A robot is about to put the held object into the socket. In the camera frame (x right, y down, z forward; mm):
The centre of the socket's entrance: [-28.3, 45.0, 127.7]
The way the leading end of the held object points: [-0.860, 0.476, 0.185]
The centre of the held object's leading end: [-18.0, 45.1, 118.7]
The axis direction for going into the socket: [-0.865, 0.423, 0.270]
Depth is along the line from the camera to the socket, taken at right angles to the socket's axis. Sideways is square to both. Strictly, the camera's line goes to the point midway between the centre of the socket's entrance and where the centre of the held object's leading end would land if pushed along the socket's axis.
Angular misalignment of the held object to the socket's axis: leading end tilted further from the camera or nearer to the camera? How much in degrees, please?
4° nearer
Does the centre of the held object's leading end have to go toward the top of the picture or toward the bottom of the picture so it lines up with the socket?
up
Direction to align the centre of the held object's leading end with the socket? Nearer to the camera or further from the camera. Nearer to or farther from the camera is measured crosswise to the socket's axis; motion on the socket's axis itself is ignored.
further
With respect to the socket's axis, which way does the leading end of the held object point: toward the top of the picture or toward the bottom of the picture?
down
